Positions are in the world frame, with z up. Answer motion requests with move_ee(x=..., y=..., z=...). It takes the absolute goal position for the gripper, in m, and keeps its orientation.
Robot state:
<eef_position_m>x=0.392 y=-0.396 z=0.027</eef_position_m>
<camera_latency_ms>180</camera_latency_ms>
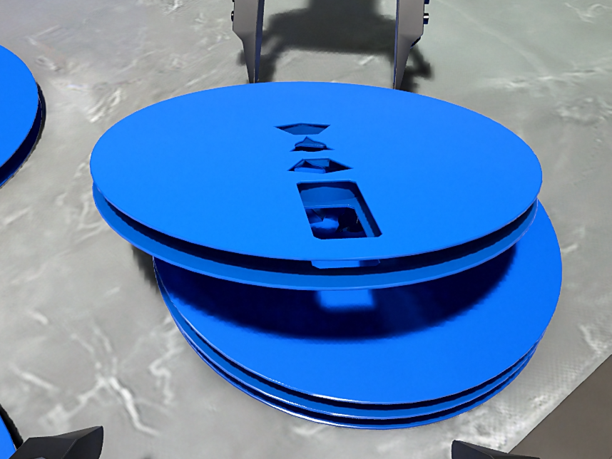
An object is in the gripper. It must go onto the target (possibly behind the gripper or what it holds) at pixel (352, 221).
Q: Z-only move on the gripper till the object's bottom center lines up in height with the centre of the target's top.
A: move_ee(x=0.392, y=-0.396, z=-0.001)
